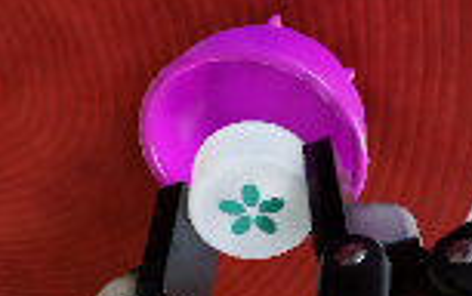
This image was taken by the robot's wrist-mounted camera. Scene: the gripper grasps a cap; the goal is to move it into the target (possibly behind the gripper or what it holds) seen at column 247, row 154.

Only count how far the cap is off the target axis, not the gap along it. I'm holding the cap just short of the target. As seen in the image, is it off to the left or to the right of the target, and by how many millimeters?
To the right, 3.1 mm
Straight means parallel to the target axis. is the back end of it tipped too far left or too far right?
right
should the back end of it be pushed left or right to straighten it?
left
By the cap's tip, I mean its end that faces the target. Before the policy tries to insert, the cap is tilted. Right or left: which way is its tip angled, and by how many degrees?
Left, 11.8 degrees
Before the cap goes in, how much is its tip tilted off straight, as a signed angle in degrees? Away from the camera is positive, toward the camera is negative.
+7.0°
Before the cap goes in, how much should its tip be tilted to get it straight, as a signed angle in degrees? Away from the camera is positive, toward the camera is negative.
-7.0°
